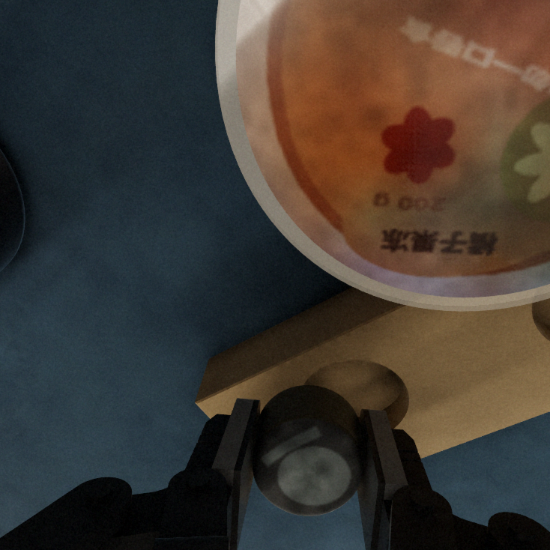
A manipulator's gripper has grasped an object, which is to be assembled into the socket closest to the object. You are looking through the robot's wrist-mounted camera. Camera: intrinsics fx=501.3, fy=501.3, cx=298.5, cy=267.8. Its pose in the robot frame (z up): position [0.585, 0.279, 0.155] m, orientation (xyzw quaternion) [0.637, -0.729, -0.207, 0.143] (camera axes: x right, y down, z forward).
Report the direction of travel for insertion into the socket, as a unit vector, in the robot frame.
[0.00, 0.00, -1.00]

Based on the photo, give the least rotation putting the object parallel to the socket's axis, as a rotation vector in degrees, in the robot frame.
[-3, -17, 0]

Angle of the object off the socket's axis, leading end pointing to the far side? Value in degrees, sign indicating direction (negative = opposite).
17

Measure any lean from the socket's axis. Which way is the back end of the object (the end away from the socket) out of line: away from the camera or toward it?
Toward it

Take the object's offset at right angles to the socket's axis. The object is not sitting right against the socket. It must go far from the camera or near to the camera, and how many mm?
Far from the camera, by 1.5 mm.

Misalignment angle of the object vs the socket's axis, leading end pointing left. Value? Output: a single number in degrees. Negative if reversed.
1

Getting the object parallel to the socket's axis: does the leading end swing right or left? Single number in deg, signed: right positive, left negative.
1

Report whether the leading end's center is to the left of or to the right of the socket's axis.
Left

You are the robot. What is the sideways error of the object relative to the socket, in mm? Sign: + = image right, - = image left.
-13.9 mm

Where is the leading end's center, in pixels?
[308, 433]

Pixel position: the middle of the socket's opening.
[353, 402]

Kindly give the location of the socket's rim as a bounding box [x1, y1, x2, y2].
[299, 359, 408, 440]

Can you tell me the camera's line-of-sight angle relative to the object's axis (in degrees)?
30

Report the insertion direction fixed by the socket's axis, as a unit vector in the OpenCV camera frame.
[0.06, -0.48, 0.87]

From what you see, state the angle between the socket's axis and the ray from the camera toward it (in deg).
44

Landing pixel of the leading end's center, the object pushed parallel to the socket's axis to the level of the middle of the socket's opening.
[310, 398]
